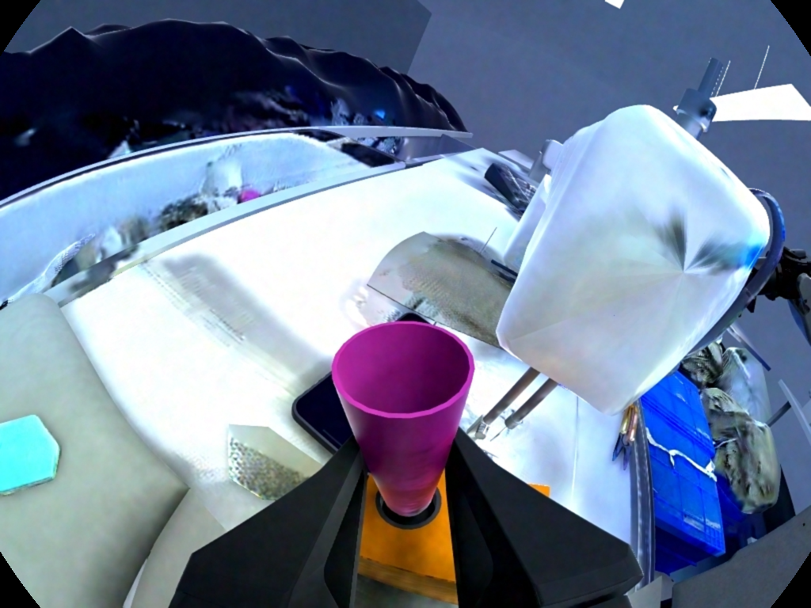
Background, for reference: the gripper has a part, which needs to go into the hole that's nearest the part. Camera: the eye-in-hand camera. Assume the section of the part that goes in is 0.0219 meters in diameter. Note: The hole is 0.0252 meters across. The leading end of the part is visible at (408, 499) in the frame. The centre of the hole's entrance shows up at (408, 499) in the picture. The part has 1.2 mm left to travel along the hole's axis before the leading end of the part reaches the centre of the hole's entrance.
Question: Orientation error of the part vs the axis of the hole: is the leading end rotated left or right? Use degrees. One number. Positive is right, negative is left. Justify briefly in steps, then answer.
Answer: Leading end at (408, 499)
50 mm back along its center line: (406, 439)
If it were straight, that would be at (409, 440)
The difference has a component of 3.1 px left
At about 3.07 px/mm, that's 3.1 / 3.07 = 1.0 mm
Its tail end leans asin(1.0 / 50) = 1° that way, so its leading end points right
So: +1
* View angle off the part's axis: 24°
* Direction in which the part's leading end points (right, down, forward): [0.02, 0.85, 0.53]
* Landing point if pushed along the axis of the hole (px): (408, 500)
